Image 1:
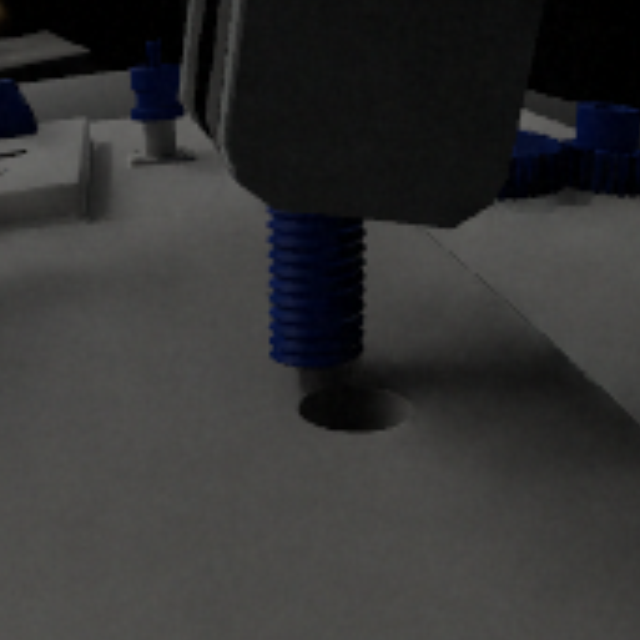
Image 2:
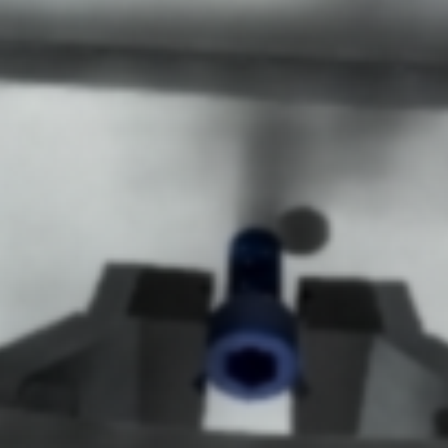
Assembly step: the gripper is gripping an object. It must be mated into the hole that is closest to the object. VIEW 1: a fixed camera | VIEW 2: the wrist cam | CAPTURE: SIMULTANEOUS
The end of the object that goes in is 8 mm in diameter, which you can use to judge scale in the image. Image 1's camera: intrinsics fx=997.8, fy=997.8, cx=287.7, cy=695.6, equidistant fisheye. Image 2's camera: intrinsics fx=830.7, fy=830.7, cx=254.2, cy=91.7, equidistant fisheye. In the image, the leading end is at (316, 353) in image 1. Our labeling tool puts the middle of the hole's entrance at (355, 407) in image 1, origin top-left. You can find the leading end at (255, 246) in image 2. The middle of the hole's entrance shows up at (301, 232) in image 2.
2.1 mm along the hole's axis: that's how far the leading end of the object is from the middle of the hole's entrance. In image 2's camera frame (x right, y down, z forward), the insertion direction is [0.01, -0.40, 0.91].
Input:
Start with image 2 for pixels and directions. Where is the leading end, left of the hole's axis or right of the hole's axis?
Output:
left
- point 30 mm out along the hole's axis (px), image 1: (356, 33)
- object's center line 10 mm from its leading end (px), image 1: (316, 241)
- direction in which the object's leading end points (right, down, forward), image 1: [0.01, 0.77, 0.64]
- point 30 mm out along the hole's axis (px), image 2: (311, 360)
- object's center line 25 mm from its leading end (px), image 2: (252, 351)
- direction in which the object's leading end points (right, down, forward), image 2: [0.02, -0.39, 0.92]
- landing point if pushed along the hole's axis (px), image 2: (255, 239)
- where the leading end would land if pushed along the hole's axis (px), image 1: (317, 375)
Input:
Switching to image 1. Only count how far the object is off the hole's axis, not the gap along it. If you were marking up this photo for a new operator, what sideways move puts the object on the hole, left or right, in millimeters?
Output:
Right, 3.2 mm
